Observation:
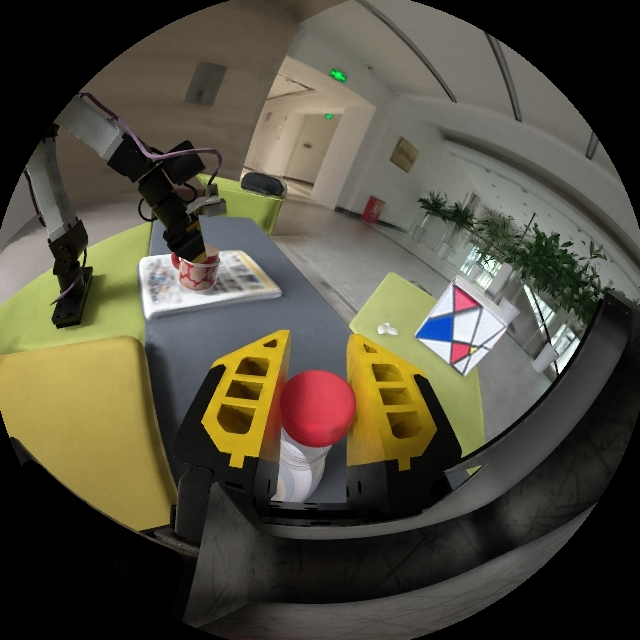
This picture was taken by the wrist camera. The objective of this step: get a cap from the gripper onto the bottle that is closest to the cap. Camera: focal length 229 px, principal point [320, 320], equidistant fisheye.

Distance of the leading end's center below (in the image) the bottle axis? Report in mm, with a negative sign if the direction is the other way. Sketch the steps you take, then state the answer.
Leading end at [316, 416], bottle at [307, 432]
Gap along the axis ≈ 13.0 mm
Pushed straight on, it lands at [307, 428]
Its miss has a component of 4.4 px up in the image
Scale that way ≈ 1.78 px/mm
Offset = 4.4 / 1.78 = 2.5 mm
So: -2.5
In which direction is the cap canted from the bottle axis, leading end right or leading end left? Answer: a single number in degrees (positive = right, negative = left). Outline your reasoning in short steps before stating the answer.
Leading end at [316, 416]
10 mm back along its center line: [317, 405]
If it were straight, that would be at [323, 406]
The difference has a component of 5.9 px left
At about 2.29 px/mm, that's 5.9 / 2.29 = 2.6 mm
Its top leans asin(2.6 / 10) = 15° that way, so its leading end points right
So: +15
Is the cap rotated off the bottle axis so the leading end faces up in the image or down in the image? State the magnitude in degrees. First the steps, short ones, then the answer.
Leading end at [316, 416]
10 mm back along its center line: [317, 405]
If it were straight, that would be at [323, 406]
The difference has a component of 0.4 px up in the image
At about 2.0 px/mm, that's 0.4 / 2.0 = 0.2 mm
Its top leans asin(0.2 / 10) = 1° that way, so its leading end points down in the image
So: 1 deg down
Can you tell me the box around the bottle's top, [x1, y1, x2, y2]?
[278, 408, 333, 459]
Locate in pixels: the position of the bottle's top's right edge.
[334, 436]
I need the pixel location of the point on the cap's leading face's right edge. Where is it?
[350, 417]
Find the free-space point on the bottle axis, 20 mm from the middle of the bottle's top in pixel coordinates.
[321, 414]
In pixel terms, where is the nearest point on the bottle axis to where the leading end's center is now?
[315, 421]
